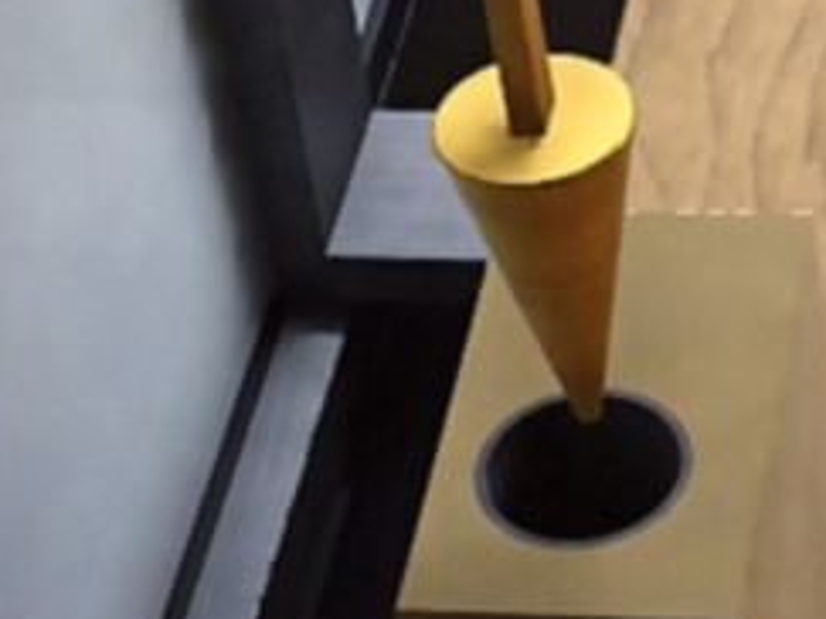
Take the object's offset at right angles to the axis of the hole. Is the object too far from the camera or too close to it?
Too close to the camera, by 1.8 mm.
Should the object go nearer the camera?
No
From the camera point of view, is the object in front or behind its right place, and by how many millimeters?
In front, 1.8 mm
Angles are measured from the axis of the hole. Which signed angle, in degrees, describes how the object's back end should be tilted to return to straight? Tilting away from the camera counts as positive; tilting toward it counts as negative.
-2°
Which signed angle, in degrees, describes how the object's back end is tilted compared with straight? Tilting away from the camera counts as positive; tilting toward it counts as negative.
+2°
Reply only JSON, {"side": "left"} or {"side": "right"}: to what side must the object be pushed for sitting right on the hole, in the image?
{"side": "left"}
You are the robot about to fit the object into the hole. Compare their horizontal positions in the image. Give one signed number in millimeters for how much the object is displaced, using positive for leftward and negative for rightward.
-1.4 mm
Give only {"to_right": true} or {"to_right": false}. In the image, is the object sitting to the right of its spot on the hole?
{"to_right": true}
